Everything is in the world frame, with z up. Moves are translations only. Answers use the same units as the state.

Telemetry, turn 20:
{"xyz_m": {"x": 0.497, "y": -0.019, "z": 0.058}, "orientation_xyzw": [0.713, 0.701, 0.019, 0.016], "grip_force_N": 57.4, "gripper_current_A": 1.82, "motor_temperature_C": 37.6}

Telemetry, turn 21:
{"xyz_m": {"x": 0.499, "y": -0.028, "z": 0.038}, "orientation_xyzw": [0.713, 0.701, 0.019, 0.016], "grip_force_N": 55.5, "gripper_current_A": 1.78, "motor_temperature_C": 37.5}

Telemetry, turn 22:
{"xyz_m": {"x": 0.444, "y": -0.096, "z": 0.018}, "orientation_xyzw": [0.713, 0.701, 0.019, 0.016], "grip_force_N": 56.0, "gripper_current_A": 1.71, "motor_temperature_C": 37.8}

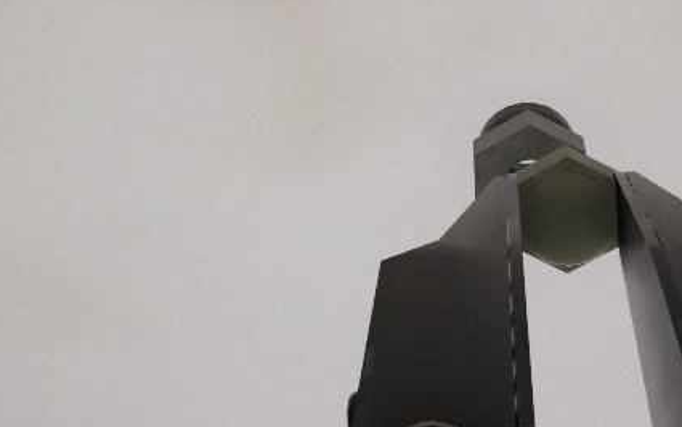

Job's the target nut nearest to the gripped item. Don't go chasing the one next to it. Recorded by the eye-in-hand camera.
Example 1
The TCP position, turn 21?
{"x": 0.499, "y": -0.028, "z": 0.038}
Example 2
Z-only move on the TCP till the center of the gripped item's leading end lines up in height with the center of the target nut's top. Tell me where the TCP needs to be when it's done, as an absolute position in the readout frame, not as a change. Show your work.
Now at {"x": 0.444, "y": -0.096, "z": 0.018}
Move by {"x": 0.000, "y": 0.000, "z": -0.008}
x: 0.444 + 0.000 = 0.444
y: -0.096 + 0.000 = -0.096
z: 0.018 - 0.008 = 0.010
=> {"x": 0.444, "y": -0.096, "z": 0.010}
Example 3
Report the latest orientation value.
[0.713, 0.701, 0.019, 0.016]
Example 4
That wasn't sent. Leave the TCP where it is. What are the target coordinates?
{"x": 0.444, "y": -0.096, "z": 0.018}
